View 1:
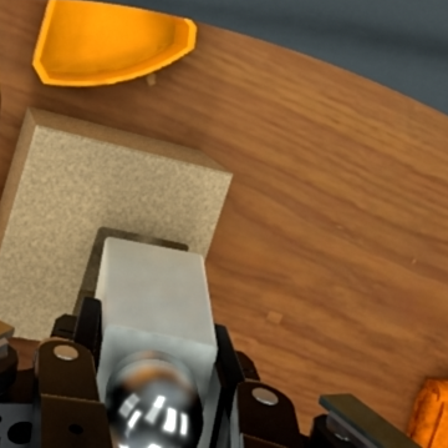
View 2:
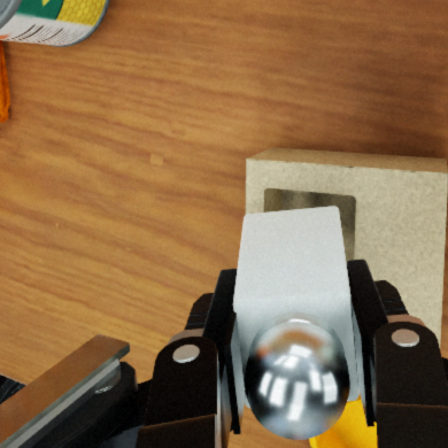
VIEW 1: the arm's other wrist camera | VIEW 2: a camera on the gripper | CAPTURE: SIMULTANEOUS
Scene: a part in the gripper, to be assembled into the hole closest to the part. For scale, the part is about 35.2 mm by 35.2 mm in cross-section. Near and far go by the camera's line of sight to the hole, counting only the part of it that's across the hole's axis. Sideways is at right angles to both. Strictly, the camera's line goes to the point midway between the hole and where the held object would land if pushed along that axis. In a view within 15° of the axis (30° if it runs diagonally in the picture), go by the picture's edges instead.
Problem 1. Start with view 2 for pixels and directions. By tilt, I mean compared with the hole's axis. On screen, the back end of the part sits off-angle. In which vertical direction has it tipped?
Down
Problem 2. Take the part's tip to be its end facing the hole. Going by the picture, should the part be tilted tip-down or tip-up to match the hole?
tip-down
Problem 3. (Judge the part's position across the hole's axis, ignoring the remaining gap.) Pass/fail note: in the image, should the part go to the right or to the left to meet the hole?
To the right
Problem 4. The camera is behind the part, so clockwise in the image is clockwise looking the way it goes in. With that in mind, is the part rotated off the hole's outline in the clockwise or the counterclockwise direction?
It's rotated off in the counterclockwise direction.
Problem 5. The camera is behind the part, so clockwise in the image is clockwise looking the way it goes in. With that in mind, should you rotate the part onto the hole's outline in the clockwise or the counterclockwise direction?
Rotate it in the clockwise direction.
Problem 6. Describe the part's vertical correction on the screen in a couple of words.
Move it up
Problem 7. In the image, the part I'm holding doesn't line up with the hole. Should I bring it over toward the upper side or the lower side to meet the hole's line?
upper
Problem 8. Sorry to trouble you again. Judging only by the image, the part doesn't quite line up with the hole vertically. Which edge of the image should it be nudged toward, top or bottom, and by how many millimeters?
Top, 2.6 mm
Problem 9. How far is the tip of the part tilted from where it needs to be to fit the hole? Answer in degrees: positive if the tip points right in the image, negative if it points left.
-16°
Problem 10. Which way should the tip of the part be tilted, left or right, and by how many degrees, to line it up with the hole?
Right, 16 degrees
